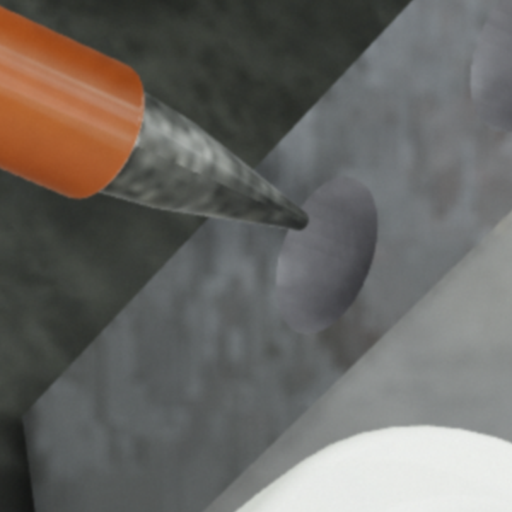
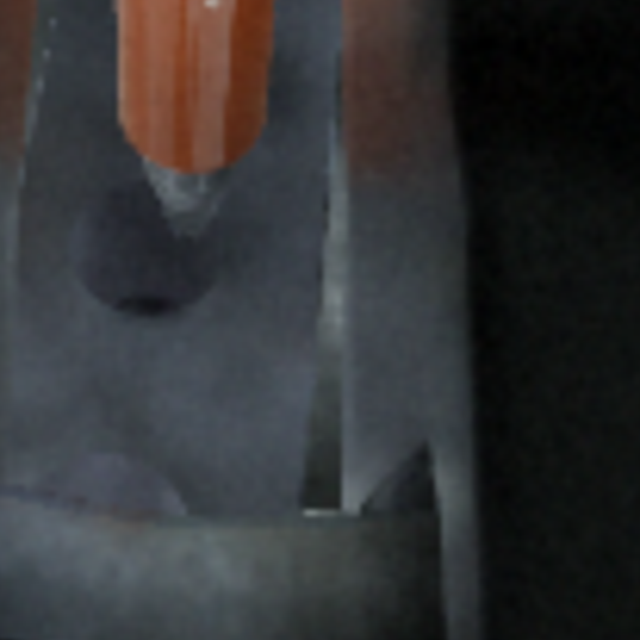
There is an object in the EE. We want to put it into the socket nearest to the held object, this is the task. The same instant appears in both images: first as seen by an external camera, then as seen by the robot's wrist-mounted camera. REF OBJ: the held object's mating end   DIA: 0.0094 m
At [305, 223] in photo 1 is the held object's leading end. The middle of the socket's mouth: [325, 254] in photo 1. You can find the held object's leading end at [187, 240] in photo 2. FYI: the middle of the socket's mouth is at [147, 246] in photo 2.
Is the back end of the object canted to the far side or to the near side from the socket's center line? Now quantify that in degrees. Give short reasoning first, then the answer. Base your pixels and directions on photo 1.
If it were straight, the object would be seen about 57° from end-on
It's seen about 56° from end-on
Its back end leans 57 - 56 = 1° to the near side, so its leading end points to the far side
Final answer: 1 degree to the near side
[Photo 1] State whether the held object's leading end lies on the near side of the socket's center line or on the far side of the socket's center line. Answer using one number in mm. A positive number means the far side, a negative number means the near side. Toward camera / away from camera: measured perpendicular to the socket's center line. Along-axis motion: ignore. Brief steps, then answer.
Photo 1: leading end at [305, 223], socket at [325, 254]
Photo 2: leading end at [187, 240], socket at [147, 246]
Let g be the gap along the axis, d the offset away from photo 1's camera, and s the offset downward in photo 1
s ≈ -1.9 mm
In photo 1 it looks 2.6 mm out along the axis: 0.84 g + 0.55 d = 2.6
In photo 2 it looks 3.7 mm across the axis (right is positive): 0.85 d - 0.52 s = 3.7
Solving: g = 1.0 mm, d = 3.2 mm
Final answer: +3.2
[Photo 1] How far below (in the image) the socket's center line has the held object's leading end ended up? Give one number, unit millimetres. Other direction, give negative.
-1.9
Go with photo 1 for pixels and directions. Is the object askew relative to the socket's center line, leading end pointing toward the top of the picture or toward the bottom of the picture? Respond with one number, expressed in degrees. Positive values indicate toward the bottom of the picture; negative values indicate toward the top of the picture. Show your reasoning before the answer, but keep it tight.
Leading end at [305, 223]
30 mm back along its center line: [27, 100]
If it were straight, that would be at [16, 115]
The difference has a component of 18.6 px toward the top of the picture
At about 12.26 px/mm, that's 18.6 / 12.26 = 1.5 mm
Its back end leans asin(1.5 / 30) = 3° that way, so its leading end points toward the bottom of the picture
Final answer: +3
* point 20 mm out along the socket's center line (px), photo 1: [136, 185]
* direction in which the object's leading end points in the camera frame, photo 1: [0.75, 0.35, 0.56]
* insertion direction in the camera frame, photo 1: [0.78, 0.31, 0.54]
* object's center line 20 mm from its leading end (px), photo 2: [191, 126]
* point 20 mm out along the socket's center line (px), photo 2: [146, 122]
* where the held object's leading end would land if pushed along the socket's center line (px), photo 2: [187, 247]
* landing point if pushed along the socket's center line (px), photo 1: [315, 227]
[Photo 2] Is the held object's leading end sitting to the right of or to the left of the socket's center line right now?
right
